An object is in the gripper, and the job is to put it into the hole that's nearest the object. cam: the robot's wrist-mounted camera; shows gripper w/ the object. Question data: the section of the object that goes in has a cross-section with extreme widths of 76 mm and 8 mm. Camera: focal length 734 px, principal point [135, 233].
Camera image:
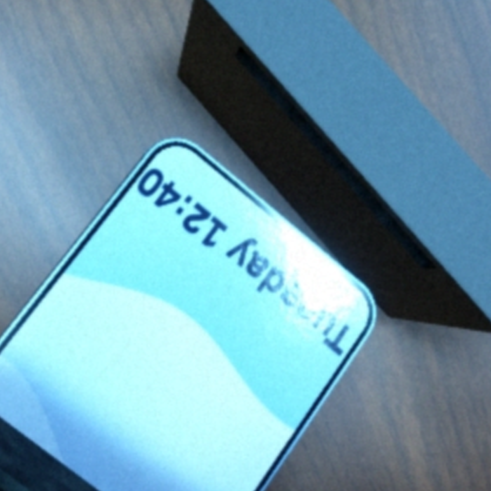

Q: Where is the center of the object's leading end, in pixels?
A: [277, 217]
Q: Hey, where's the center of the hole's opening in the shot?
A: [332, 158]
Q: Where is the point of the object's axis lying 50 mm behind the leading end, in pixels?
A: [165, 370]
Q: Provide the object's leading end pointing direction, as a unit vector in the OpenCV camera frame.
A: [0.60, -0.78, 0.19]
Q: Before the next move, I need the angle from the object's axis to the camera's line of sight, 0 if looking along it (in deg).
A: 72 degrees
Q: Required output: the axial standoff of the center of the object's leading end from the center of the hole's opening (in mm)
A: 21.9 mm
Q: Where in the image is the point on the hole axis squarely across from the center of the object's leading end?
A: [271, 211]
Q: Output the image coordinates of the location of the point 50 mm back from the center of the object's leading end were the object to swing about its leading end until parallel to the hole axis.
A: [134, 341]
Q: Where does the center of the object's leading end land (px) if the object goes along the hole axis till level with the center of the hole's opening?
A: [338, 164]
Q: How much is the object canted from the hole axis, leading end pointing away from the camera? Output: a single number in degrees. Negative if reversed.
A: 7
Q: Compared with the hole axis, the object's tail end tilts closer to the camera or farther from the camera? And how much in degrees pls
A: closer, 7 degrees
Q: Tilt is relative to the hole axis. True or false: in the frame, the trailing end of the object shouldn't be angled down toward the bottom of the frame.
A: True
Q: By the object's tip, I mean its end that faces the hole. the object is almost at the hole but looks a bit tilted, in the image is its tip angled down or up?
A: its tip is angled up.
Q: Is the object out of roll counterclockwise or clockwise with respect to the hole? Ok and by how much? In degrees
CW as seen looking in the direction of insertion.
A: clockwise, 8 degrees
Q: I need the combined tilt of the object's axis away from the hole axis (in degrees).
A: 14 degrees
